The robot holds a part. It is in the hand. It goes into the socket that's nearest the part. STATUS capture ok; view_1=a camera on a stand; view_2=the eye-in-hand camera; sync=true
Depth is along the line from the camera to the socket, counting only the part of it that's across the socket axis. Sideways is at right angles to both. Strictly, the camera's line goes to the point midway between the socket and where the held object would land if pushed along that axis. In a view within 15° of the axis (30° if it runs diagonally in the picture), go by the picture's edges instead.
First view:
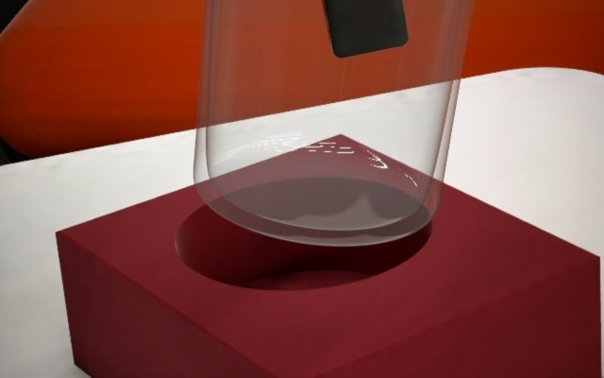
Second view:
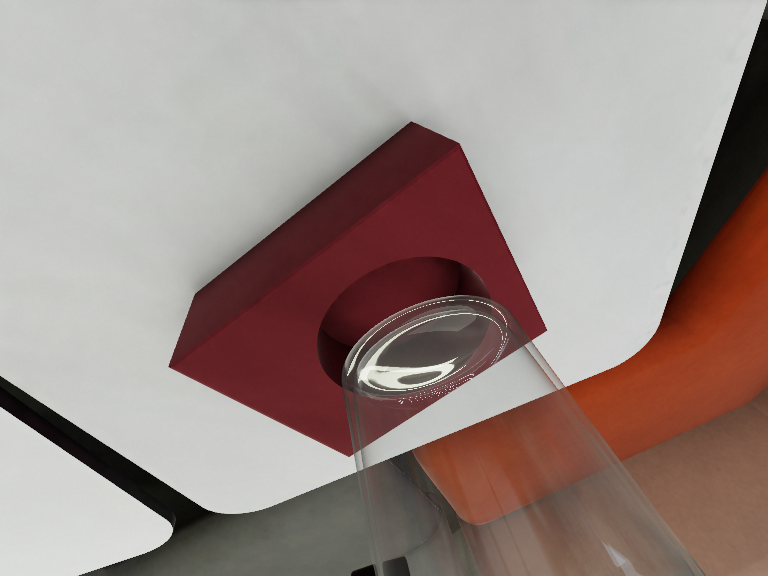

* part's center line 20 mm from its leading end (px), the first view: x=322, y=139
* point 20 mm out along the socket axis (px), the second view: x=424, y=370
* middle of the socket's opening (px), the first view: x=303, y=230
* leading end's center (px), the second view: x=427, y=353
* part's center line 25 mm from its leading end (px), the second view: x=449, y=406
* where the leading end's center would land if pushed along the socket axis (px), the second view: x=421, y=341

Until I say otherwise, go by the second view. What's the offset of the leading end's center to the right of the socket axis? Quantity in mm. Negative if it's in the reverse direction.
4.3

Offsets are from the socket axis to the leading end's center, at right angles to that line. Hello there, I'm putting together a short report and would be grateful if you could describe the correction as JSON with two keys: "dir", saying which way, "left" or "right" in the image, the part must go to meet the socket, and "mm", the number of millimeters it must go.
{"dir": "left", "mm": 4.3}
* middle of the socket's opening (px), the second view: x=408, y=336

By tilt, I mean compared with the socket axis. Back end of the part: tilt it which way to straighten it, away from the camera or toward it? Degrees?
Toward the camera, 10°

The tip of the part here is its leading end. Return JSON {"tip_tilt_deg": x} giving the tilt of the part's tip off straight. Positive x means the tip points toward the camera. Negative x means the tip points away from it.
{"tip_tilt_deg": 10}
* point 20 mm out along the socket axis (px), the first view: x=298, y=172
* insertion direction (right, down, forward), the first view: [0.08, 0.91, 0.41]
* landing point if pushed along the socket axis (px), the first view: x=317, y=220
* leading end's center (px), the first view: x=315, y=198

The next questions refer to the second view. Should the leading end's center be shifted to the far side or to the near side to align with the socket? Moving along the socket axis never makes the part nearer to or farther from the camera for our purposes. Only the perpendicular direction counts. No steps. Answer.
near side

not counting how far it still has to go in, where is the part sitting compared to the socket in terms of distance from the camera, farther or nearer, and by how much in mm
farther, 6.4 mm
